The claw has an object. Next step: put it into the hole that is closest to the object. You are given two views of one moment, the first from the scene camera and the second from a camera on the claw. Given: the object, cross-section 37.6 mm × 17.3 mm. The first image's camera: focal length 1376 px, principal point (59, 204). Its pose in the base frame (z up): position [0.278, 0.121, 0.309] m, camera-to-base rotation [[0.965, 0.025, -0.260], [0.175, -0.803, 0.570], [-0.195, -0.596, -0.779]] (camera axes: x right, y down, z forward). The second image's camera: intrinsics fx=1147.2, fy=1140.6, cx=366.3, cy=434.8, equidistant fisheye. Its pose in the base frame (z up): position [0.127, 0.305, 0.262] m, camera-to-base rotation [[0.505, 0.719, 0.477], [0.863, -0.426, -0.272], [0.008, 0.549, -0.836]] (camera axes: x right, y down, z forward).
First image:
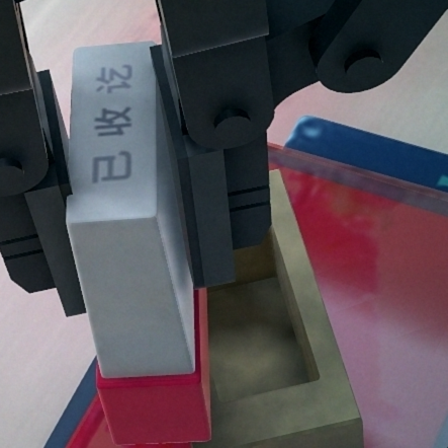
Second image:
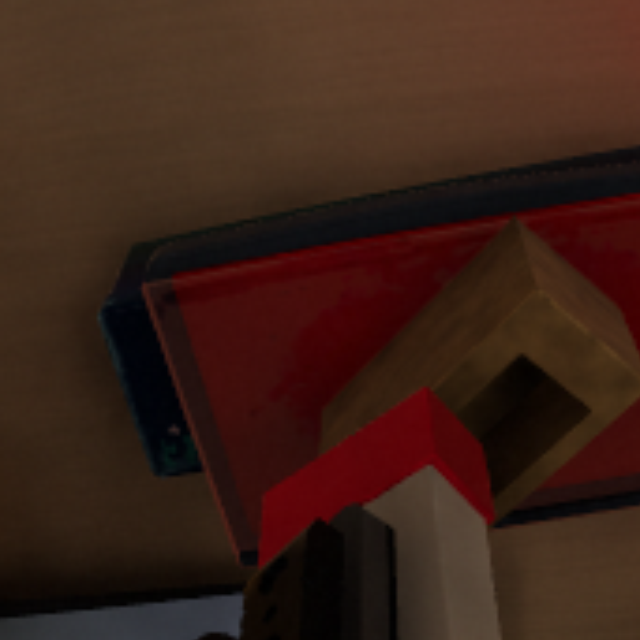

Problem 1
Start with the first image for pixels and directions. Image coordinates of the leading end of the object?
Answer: (161, 351)
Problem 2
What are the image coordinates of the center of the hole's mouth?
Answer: (245, 304)
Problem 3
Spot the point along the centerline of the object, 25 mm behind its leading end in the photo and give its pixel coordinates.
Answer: (145, 275)
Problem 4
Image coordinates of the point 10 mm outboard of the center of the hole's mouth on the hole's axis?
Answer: (240, 275)
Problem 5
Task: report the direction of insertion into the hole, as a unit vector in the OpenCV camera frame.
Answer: [0.19, 0.60, 0.78]
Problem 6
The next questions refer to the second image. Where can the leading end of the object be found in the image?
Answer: (371, 470)
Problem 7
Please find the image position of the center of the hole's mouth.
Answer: (484, 449)
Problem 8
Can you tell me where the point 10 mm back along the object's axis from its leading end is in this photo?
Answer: (373, 504)
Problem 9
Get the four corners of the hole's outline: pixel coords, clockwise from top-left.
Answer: (377, 487), (521, 352), (593, 410), (449, 537)
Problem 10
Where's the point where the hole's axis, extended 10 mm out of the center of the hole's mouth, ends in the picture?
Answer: (489, 480)
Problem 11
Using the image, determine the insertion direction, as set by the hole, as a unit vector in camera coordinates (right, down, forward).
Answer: [-0.01, -0.55, 0.84]
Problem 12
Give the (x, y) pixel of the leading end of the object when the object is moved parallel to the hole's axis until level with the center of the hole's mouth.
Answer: (371, 439)
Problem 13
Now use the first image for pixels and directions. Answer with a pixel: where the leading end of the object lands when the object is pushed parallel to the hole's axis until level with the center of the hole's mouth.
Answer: (168, 378)
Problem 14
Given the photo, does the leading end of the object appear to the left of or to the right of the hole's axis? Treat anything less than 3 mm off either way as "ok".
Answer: left
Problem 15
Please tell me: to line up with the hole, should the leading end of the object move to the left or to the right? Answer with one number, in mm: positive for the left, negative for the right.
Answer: -17.3
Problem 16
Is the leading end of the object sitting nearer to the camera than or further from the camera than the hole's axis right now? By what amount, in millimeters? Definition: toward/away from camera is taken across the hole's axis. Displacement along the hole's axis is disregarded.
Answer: 12.8 mm nearer
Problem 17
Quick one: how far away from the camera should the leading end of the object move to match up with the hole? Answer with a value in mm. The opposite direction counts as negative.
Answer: 12.8
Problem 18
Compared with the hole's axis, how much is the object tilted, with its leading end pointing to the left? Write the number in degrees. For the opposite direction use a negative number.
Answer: 1
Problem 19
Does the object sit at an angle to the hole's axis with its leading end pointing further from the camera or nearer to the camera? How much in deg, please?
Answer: 0 deg
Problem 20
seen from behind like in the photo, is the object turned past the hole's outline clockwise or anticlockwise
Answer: clockwise
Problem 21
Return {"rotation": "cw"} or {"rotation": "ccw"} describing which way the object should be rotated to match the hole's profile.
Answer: {"rotation": "ccw"}
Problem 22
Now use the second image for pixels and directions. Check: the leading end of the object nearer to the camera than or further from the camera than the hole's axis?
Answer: nearer
